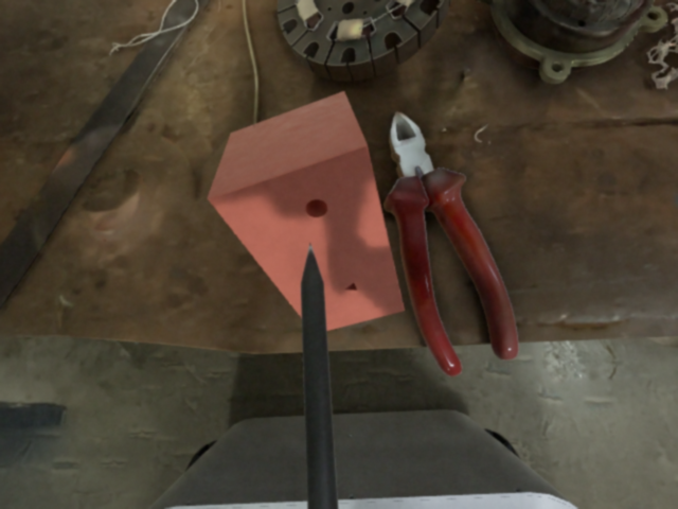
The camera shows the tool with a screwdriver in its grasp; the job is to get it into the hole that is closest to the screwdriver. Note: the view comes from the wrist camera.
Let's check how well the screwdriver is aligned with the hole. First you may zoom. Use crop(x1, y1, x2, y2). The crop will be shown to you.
crop(240, 170, 430, 360)
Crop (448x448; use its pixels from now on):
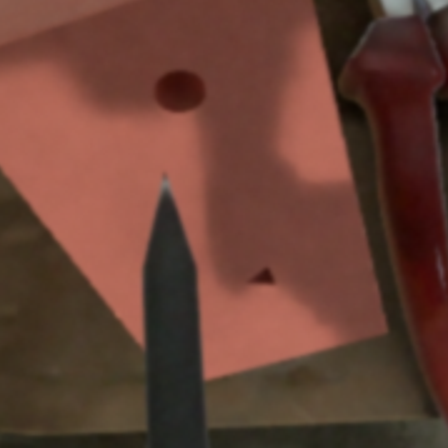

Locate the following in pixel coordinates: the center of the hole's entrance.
[180, 92]

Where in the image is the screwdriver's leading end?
[164, 169]

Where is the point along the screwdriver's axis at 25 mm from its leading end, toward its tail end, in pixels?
[176, 394]

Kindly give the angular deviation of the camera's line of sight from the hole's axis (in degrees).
36°

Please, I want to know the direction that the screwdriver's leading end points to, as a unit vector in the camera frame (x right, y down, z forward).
[-0.09, -0.92, 0.38]

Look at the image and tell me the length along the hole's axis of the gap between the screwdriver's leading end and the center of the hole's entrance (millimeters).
15 mm

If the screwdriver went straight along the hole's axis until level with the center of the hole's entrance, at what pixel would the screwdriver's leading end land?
[158, 89]

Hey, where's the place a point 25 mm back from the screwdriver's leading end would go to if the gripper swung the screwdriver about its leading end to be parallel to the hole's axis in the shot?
[178, 362]

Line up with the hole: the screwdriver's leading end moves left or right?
Right

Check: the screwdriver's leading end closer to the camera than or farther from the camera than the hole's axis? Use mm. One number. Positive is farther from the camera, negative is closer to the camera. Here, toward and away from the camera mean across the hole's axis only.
-1

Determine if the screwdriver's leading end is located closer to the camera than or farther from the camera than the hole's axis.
Closer

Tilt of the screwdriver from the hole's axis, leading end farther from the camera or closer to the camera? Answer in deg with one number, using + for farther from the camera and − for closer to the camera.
-22
